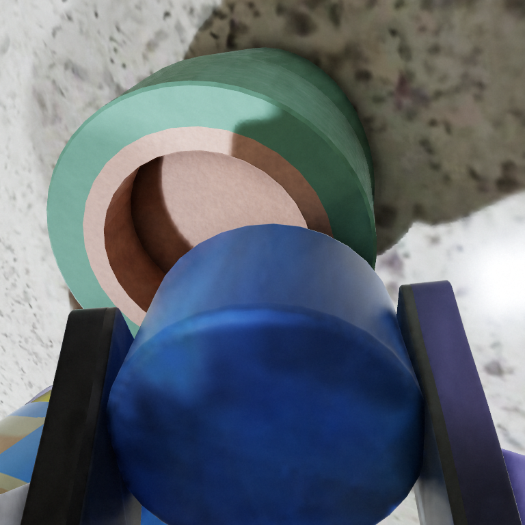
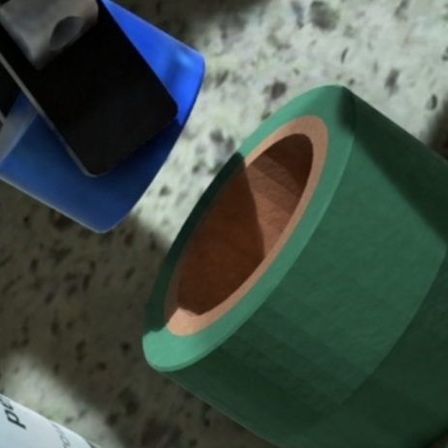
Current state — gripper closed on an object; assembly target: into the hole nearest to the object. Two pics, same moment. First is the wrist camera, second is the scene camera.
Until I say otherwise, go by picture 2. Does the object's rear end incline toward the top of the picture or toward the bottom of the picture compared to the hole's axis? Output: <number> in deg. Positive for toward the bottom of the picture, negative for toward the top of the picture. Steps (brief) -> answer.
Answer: Leading end at (153, 145)
10 mm back along its center line: (111, 121)
If it were straight, that would be at (114, 118)
The difference has a component of 4.0 px toward the bottom of the picture
At about 4.96 px/mm, that's 4.0 / 4.96 = 0.8 mm
Its rear end leans asin(0.8 / 10) = 5° that way, so its leading end points toward the top of the picture
Answer: +5

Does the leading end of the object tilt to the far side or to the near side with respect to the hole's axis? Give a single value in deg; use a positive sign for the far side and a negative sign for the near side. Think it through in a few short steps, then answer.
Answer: Leading end at (153, 145)
10 mm back along its center line: (111, 121)
If it were straight, that would be at (114, 118)
The difference has a component of 1.0 px to the far side
At about 1.28 px/mm, that's 1.0 / 1.28 = 0.8 mm
Its rear end leans asin(0.8 / 10) = 5° that way, so its leading end points to the near side
Answer: -5

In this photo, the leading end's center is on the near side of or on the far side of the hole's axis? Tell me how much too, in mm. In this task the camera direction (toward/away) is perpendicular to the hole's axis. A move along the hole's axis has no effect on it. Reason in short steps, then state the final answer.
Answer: Picture 2: leading end at (153, 145), hole at (243, 224)
Picture 1: leading end at (272, 334), hole at (206, 253)
Let g be the gap along the axis, d the offset away from picture 2's camera, and s the offset downward in picture 2
s ≈ -2.7 mm
In picture 2 it looks 24.1 mm out along the axis: 0.94 g + 0.33 d = 24.1
In picture 1 it looks 15.9 mm across the axis (right is positive): 0.94 d - 0.35 s = 15.9
Solving: g = 20.1 mm, d = 15.9 mm
Answer: Far side, 15.9 mm
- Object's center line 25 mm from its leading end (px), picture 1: (266, 441)
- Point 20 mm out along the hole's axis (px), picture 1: (180, 310)
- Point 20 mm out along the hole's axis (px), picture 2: (164, 169)
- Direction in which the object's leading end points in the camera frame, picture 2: [0.85, 0.48, 0.23]
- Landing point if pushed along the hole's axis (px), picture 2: (230, 198)
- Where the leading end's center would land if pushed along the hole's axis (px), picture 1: (284, 274)
